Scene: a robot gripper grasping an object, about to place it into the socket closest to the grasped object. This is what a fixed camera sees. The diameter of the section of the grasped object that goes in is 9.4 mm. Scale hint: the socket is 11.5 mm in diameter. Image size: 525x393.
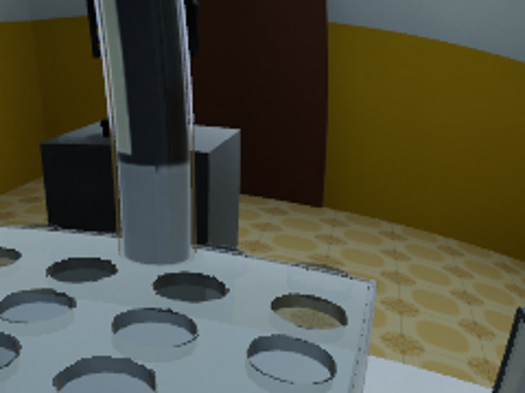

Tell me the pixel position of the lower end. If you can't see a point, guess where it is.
(157, 253)
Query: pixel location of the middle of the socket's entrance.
(154, 327)
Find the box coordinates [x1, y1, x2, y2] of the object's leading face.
[119, 241, 195, 267]
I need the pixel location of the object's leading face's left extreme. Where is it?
(118, 252)
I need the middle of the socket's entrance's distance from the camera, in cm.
8.2 cm
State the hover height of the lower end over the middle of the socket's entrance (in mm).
11.2 mm
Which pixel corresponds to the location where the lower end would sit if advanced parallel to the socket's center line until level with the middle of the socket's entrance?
(156, 333)
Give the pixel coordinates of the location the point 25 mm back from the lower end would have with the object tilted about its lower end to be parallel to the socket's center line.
(148, 47)
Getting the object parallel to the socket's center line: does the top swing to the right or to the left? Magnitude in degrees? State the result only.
Right, 1°
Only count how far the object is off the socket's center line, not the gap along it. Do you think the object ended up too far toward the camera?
Yes
